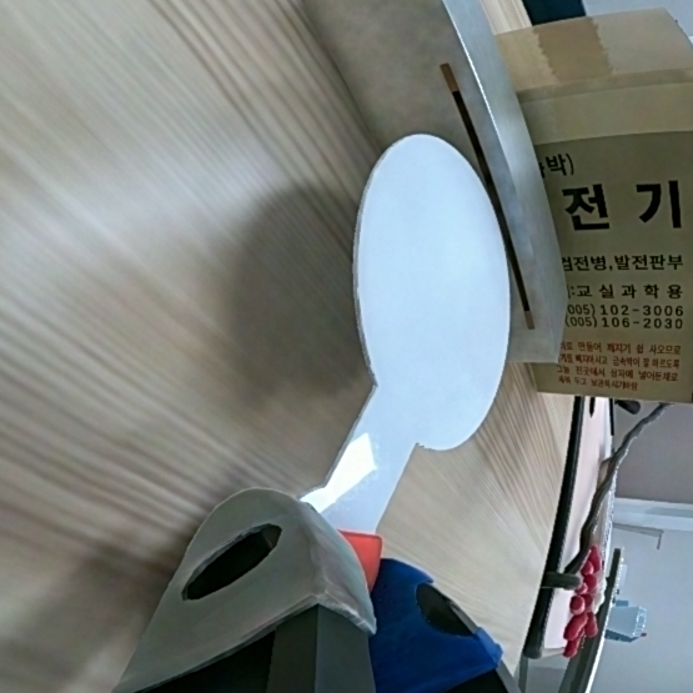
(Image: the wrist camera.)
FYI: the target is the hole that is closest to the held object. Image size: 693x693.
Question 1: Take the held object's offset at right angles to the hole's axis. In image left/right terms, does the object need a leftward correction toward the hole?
No
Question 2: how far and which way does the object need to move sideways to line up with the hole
2.6 mm right
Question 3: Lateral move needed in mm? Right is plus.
2.6 mm
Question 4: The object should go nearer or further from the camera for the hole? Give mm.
Further, 1.8 mm.
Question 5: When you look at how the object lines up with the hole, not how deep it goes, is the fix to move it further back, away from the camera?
Yes
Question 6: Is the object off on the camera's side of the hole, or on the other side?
the camera's side
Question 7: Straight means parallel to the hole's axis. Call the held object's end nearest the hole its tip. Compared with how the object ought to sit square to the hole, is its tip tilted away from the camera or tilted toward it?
Toward it
